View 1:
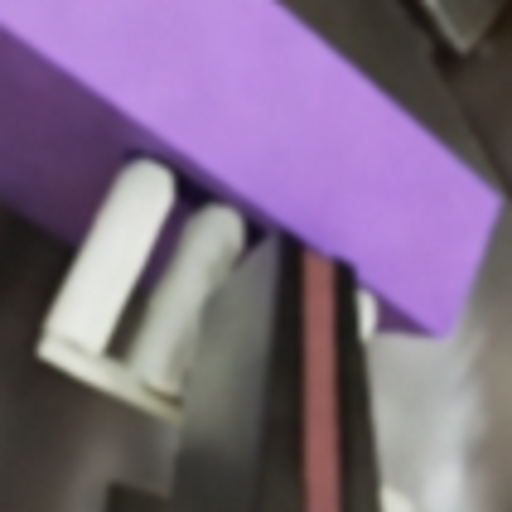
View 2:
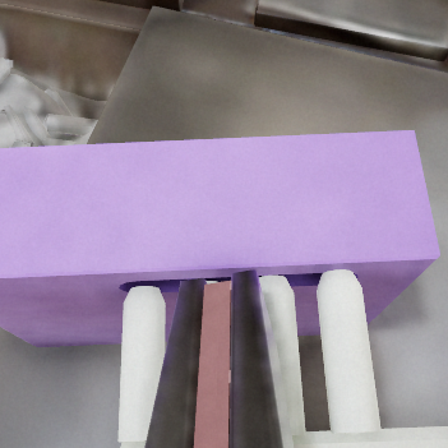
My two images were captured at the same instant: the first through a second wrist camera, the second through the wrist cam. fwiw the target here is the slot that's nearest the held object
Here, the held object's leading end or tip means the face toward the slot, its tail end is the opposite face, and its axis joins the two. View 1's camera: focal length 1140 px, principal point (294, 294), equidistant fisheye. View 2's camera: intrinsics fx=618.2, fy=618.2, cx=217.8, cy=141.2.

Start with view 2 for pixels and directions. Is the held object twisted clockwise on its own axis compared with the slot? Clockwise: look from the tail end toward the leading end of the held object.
No

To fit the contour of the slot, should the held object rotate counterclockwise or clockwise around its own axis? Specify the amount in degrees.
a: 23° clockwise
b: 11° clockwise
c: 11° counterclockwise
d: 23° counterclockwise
b

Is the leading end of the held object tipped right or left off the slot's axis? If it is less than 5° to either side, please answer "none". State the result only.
none

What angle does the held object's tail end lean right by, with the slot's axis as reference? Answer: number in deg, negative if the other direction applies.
-1

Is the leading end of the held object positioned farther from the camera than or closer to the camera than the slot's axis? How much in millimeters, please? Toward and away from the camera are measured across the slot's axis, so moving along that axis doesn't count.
Closer, 3.7 mm

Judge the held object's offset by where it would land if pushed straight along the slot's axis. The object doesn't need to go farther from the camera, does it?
Yes, it does.
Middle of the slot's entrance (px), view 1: (246, 230)
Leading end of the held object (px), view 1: (258, 234)
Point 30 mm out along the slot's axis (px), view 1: (168, 407)
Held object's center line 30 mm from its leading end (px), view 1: (178, 414)
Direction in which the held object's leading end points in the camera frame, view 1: [0.38, -0.89, 0.26]
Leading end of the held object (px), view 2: (238, 281)
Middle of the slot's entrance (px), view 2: (238, 283)
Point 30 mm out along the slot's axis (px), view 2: (247, 445)
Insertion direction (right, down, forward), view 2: [-0.04, -0.89, 0.45]
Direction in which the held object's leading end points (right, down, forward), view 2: [-0.03, -0.89, 0.45]
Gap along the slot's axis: 0.7 mm
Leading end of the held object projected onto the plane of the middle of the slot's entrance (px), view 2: (238, 278)
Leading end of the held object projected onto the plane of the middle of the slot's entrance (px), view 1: (260, 230)

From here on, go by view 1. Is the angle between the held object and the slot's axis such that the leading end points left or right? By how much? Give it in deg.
Right, 1°
